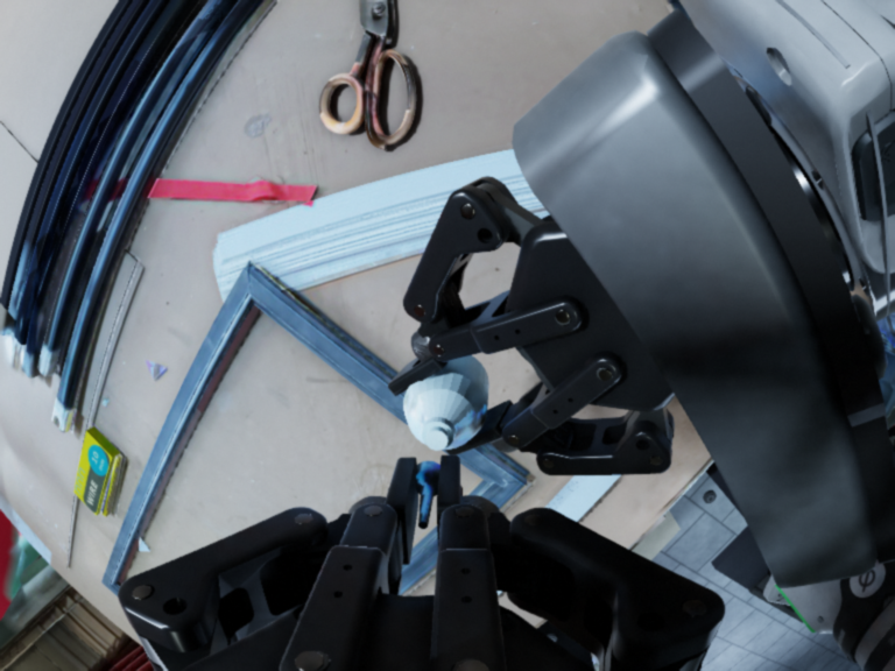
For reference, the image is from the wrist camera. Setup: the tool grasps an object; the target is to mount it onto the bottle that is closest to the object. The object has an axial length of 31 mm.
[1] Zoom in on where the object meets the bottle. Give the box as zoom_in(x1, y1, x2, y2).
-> zoom_in(360, 390, 490, 520)
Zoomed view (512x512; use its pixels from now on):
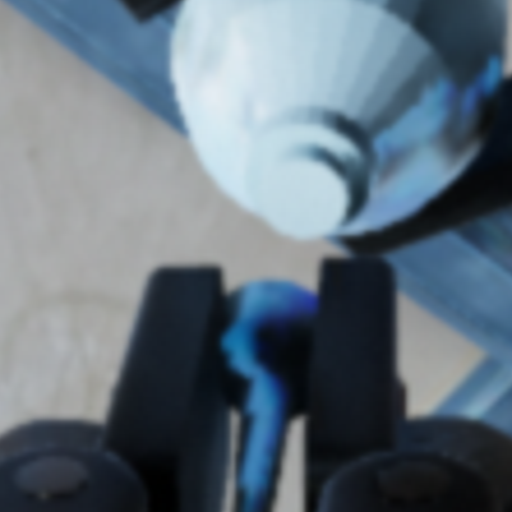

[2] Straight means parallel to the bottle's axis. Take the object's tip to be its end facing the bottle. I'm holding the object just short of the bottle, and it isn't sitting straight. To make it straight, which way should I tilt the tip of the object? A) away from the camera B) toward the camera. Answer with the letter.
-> B

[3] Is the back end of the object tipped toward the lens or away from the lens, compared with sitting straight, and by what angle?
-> Toward the lens, 3°

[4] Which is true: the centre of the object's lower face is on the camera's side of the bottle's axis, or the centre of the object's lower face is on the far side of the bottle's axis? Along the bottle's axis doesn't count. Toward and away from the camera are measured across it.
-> Far side

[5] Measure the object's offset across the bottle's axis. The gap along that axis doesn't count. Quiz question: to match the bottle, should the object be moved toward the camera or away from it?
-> Toward it

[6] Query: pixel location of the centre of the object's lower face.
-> (274, 340)

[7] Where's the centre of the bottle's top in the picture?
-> (302, 199)

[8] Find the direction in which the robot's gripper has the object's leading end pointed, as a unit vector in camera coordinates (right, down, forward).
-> [0.04, -0.19, 0.98]

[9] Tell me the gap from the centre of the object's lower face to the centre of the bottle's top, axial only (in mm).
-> 16.5

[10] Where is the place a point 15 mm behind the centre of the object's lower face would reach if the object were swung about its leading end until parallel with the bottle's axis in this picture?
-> (255, 428)

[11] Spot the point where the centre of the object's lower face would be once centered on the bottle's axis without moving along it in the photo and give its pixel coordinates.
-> (286, 278)
